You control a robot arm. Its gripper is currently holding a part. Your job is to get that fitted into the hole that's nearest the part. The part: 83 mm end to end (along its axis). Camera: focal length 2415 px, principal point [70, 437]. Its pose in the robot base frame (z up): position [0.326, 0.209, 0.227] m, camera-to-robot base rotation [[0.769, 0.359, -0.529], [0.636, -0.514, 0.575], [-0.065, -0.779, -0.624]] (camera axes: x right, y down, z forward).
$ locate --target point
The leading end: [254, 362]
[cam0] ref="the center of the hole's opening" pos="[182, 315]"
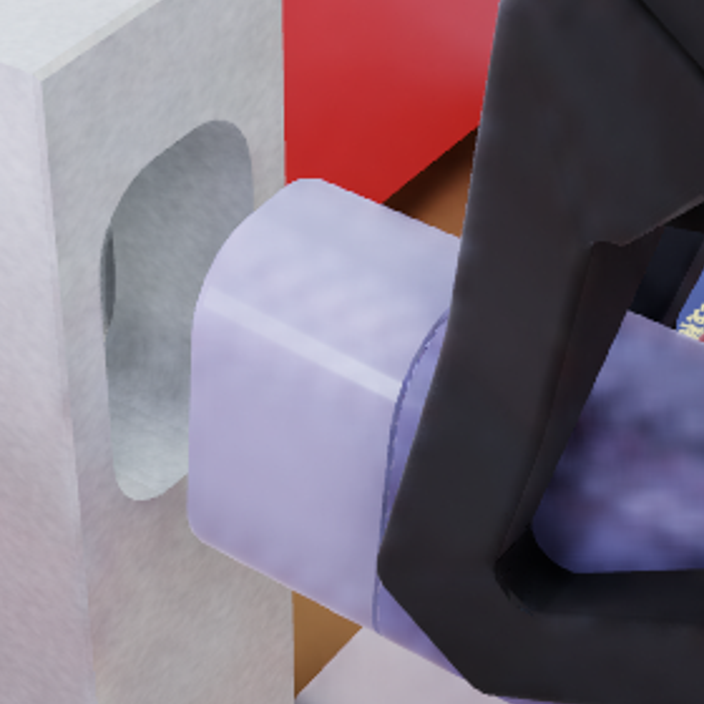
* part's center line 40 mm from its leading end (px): [656, 554]
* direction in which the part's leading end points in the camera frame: [-0.79, -0.40, 0.47]
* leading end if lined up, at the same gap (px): [275, 353]
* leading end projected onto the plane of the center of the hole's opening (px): [160, 323]
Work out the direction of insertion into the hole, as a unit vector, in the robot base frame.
[-1.00, 0.00, 0.00]
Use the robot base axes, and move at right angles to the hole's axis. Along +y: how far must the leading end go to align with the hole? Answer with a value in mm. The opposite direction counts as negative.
3.3
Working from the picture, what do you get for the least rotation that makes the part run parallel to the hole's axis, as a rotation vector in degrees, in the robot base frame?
[0, -4, -1]
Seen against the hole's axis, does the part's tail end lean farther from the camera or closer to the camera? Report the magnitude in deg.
farther, 4°
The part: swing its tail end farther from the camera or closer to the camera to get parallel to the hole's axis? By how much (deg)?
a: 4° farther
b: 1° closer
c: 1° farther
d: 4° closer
d
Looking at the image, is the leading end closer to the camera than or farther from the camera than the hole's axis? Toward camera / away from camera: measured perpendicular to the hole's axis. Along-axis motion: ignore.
closer
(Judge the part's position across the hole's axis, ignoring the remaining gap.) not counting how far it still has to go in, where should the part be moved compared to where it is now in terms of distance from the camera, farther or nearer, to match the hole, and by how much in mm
farther, 3.1 mm
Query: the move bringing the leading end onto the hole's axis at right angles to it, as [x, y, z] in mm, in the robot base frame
[0.0, 3.3, -1.0]
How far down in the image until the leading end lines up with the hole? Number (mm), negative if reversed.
-1.5
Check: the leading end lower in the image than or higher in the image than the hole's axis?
lower
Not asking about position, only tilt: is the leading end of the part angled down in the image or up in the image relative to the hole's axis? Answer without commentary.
up
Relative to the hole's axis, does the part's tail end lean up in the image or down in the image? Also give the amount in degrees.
down, 2°
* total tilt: 4°
